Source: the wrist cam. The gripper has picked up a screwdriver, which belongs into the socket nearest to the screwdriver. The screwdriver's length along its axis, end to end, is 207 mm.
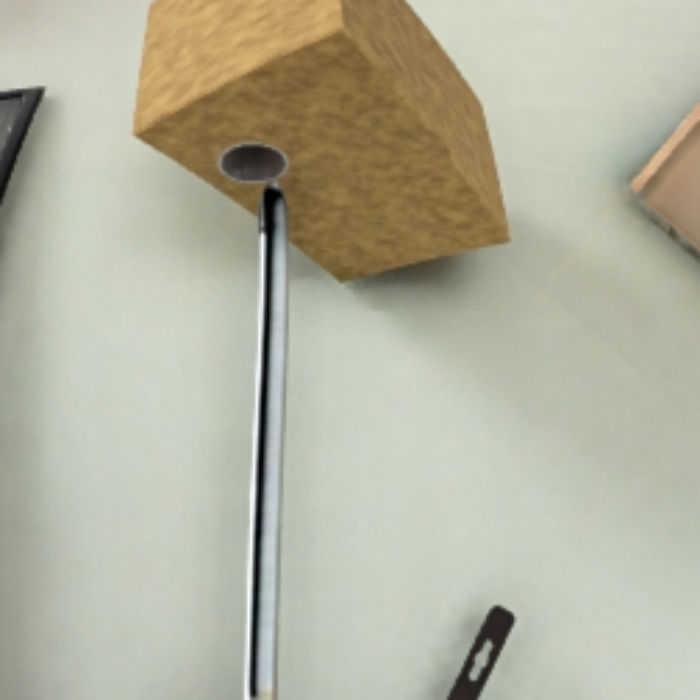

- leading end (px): (272, 183)
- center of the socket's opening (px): (253, 163)
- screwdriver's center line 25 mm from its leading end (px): (270, 284)
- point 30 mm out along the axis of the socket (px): (253, 290)
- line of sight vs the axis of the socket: 46 degrees
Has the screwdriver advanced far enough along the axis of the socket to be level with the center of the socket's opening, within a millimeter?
yes
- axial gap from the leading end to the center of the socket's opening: 0 mm
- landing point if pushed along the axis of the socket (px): (272, 182)
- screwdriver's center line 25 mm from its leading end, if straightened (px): (274, 285)
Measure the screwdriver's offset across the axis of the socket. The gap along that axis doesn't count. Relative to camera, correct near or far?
Near
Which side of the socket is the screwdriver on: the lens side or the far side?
the far side
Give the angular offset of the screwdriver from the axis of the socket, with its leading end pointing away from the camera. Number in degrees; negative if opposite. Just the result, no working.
0
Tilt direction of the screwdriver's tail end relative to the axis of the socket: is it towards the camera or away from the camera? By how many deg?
0 degrees
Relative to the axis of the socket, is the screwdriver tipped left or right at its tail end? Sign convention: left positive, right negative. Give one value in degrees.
2
